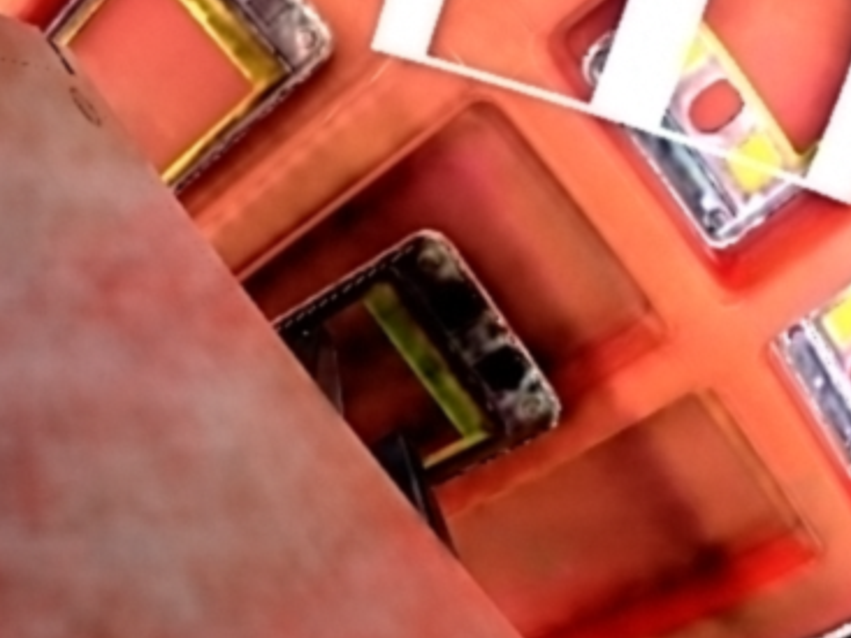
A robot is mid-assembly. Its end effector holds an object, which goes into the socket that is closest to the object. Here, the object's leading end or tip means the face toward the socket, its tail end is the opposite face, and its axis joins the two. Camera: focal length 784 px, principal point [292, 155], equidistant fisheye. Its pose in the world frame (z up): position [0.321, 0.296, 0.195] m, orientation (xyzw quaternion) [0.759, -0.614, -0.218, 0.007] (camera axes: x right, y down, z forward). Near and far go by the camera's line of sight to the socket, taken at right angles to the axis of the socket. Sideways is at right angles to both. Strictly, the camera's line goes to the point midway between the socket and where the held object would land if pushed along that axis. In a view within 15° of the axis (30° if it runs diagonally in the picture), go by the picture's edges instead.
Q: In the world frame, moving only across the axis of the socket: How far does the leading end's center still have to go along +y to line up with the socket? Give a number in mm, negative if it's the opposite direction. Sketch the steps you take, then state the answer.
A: Move right ≈ 1.0 mm, along [-0.20, -0.98, 0.00]
Move farther from the camera ≈ -9.2 mm, along [-0.98, 0.20, 0.00]
y: 1.0 × -0.98 + -9.2 × 0.2 = -2.8 mm
Answer: -2.8
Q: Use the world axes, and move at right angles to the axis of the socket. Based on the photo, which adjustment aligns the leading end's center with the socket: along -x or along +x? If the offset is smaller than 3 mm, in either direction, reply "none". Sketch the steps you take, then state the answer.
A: Move right ≈ 1.0 mm, along [-0.20, -0.98, 0.00]
Move farther from the camera ≈ -9.2 mm, along [-0.98, 0.20, 0.00]
x: 1.0 × -0.2 + -9.2 × -0.98 = 8.8 mm
Answer: +x
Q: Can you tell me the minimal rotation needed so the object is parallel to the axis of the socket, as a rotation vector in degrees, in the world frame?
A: [-3, -4, 0]
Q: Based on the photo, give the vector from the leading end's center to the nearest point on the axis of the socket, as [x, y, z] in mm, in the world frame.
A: [8.8, -2.8, 0.0]
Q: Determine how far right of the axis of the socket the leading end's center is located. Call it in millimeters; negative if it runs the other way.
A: -1.0
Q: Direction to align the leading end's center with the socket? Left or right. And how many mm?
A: 1.0 mm right
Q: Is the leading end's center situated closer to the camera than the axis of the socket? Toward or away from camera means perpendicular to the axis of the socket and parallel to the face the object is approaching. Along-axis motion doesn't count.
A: no
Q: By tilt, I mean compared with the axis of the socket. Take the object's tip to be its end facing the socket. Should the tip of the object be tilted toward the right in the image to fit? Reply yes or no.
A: yes
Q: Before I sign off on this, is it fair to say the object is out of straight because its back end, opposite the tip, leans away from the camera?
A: No
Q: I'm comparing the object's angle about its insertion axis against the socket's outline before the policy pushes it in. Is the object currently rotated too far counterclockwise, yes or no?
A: No.
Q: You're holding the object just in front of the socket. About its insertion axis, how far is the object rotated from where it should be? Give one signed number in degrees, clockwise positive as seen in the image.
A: +5°
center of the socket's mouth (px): [342, 380]
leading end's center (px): [314, 423]
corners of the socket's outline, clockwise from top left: [83, 395], [479, 80], [679, 335], [248, 565]
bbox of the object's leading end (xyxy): [101, 217, 568, 565]
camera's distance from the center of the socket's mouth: 17.1 cm
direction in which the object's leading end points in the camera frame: [0.26, -0.22, 0.94]
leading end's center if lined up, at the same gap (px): [334, 395]
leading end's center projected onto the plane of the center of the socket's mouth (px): [322, 407]
